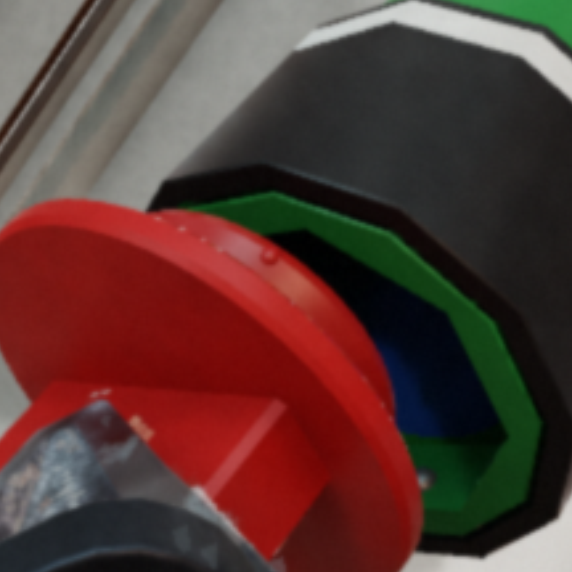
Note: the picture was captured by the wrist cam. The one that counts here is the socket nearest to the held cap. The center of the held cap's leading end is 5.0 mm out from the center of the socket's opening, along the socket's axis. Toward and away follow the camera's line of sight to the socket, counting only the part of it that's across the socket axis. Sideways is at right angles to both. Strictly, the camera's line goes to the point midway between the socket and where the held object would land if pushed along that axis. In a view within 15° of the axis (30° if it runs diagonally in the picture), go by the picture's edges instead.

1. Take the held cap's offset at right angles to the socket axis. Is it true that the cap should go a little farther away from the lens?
Yes
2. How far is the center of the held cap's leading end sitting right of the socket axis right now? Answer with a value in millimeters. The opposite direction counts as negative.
-10.0
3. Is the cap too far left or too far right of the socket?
left
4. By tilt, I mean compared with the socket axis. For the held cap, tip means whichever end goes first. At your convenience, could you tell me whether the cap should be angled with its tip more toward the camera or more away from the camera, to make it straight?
Away
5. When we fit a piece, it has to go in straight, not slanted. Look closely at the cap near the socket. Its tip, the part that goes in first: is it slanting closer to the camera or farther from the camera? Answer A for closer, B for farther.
A
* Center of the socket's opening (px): (329, 381)
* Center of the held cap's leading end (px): (249, 345)
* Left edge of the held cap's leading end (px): (111, 233)
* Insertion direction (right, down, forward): [0.54, -0.67, 0.50]
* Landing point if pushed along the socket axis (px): (271, 319)
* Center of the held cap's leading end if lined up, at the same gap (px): (308, 408)
